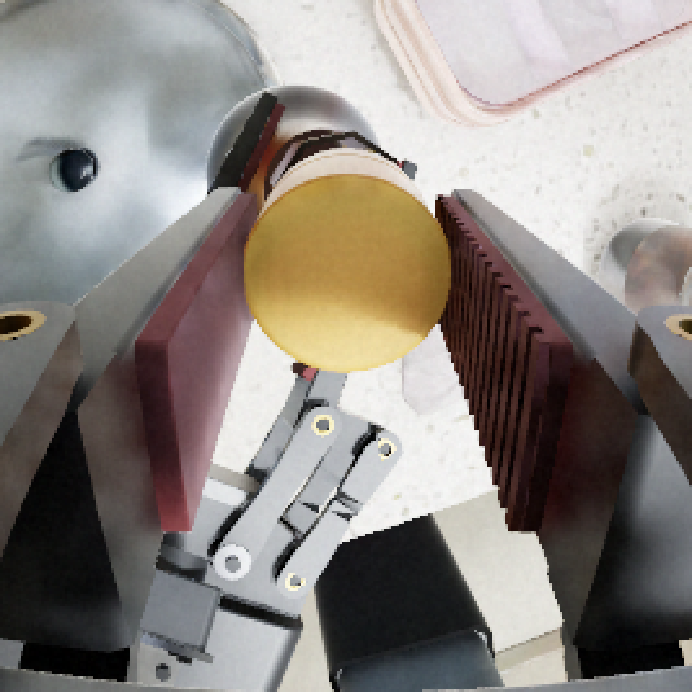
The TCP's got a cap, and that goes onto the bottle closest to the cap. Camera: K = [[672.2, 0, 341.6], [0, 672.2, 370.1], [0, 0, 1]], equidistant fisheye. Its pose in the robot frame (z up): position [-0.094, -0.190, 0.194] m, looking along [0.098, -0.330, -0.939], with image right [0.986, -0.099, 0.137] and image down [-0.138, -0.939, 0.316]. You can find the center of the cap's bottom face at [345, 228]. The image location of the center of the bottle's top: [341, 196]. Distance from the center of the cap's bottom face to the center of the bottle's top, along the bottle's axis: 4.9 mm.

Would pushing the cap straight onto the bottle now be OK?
Not yet. Tilt the cap's rear end 8° to the right and 8° toward the top of the picture, pivoting on its leading end. Move the cap 6.1 mm toward the top of the picture. Then slide it straight on.
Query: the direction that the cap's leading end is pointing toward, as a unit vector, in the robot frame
[0.15, 0.13, -0.98]
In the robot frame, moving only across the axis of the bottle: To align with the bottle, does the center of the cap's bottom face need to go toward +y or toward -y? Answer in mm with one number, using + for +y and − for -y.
6.1
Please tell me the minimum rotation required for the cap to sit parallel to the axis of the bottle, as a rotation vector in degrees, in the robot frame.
[-7, 8, 0]
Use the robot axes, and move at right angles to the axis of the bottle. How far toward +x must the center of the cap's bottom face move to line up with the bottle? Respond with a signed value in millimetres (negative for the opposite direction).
0.6
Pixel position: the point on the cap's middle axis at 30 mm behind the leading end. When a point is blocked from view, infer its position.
[347, 275]
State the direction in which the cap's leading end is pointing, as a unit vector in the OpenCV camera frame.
[0.00, -0.45, 0.89]
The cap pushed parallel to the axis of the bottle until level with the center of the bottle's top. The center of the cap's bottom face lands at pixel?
[342, 225]
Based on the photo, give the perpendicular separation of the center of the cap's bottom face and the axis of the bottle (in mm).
6.1 mm
